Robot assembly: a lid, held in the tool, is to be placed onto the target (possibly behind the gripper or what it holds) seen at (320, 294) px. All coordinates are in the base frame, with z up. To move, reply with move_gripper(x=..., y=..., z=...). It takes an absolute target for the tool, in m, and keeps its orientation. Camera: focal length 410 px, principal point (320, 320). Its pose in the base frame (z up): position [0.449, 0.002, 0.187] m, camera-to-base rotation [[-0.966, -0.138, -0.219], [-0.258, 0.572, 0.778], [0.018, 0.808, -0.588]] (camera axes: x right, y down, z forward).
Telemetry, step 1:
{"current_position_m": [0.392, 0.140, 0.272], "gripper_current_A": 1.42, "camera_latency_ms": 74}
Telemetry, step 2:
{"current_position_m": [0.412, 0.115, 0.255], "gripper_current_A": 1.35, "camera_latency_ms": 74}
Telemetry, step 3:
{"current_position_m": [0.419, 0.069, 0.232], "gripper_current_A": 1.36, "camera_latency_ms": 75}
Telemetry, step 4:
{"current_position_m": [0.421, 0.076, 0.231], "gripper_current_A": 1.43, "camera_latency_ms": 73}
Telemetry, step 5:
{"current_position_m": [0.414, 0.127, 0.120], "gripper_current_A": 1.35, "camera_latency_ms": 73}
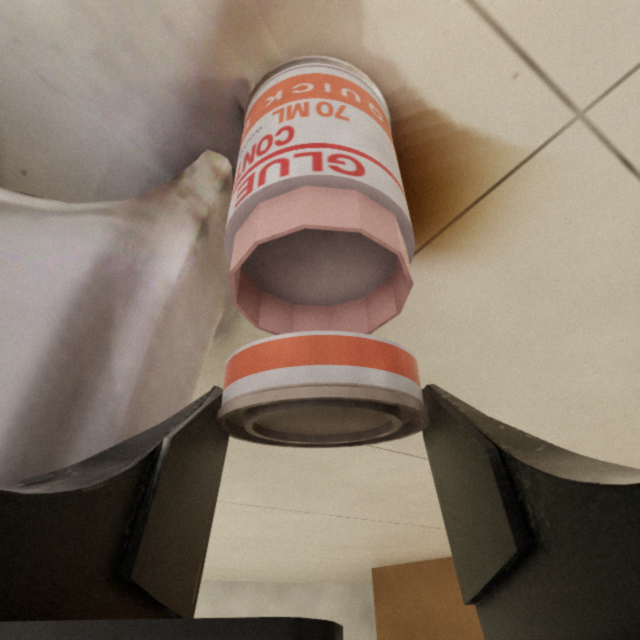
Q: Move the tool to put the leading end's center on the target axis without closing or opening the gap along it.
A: move_gripper(x=0.420, y=0.104, z=0.120)
